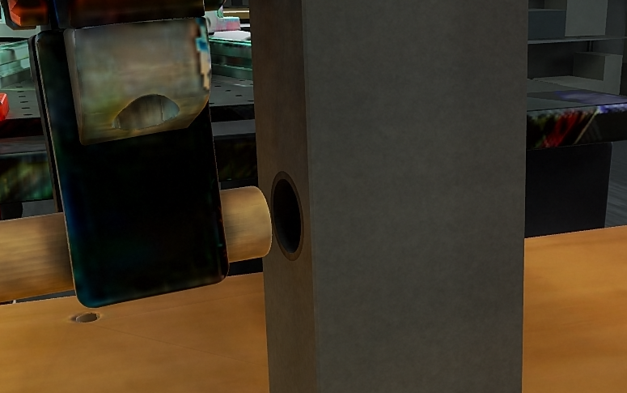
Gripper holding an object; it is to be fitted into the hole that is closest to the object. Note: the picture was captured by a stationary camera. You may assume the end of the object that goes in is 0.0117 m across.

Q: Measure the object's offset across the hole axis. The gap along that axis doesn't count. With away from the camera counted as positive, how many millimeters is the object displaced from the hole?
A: -6.3 mm

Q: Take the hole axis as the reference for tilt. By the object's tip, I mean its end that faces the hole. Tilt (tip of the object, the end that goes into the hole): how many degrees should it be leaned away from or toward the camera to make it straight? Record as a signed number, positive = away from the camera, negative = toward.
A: 2°

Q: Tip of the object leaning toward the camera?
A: Yes
